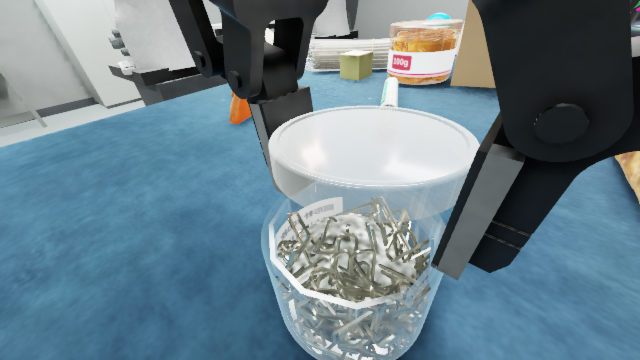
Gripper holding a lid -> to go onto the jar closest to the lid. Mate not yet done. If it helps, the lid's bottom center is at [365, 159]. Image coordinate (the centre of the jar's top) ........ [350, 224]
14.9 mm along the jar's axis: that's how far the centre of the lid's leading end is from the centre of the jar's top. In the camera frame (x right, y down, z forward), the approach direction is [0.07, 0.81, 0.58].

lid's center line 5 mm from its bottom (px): [366, 144]
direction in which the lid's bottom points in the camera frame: [0.04, 0.84, 0.53]
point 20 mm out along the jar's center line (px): [351, 169]
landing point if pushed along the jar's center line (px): [363, 197]
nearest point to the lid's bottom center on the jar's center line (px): [351, 184]
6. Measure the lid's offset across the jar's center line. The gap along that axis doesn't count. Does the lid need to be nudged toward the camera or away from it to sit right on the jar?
Toward it
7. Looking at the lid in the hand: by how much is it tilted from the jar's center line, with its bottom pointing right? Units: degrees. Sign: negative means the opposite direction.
-1
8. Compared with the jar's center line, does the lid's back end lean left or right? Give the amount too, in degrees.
right, 1°
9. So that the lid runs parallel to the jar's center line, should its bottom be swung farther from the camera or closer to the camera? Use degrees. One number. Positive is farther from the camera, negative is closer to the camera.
+3
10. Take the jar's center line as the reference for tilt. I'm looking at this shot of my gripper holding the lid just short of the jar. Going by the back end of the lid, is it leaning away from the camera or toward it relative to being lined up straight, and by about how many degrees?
Away from the camera, 3°
